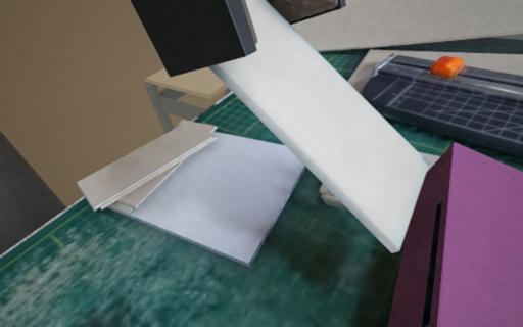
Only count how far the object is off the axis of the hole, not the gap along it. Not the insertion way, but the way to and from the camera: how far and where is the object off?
2.0 mm too close to the camera

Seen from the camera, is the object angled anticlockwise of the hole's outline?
Yes

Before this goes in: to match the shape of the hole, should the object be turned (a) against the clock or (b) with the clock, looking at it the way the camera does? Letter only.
b

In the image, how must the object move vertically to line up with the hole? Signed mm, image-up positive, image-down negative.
-11.1 mm

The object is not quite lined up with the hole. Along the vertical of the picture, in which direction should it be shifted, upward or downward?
Downward

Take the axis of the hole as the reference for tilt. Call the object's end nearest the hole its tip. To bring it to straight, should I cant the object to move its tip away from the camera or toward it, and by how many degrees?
Tip toward the camera, 10°

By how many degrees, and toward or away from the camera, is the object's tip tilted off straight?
10 degrees, away from the camera.

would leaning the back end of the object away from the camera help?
yes

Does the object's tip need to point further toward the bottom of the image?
No

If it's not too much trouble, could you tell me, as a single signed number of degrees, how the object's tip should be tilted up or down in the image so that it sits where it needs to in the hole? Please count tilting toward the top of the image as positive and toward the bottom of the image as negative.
+18°
